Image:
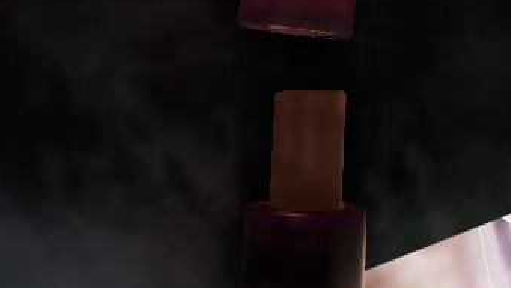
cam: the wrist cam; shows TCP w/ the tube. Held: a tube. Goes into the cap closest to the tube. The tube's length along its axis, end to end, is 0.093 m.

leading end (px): x=309, y=91
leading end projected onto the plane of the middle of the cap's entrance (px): x=318, y=33
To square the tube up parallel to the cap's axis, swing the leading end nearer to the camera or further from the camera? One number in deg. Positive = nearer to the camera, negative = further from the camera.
+4.7
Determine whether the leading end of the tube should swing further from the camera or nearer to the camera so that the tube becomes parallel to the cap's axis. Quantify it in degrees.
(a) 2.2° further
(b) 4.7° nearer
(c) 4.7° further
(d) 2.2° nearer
b
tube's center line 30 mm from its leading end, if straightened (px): x=283, y=259
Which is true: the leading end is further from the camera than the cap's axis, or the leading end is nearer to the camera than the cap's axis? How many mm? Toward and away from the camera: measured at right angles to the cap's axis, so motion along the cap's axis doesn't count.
Unclear from this view: somewhere between 10.0 mm nearer and 6.0 mm further. I'd look again from closer, or from another side.
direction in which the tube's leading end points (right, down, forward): [0.00, -0.96, -0.27]
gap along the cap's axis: 8.9 mm
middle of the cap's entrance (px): x=293, y=31
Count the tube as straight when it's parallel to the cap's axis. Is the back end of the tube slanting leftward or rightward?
It slants rightward.
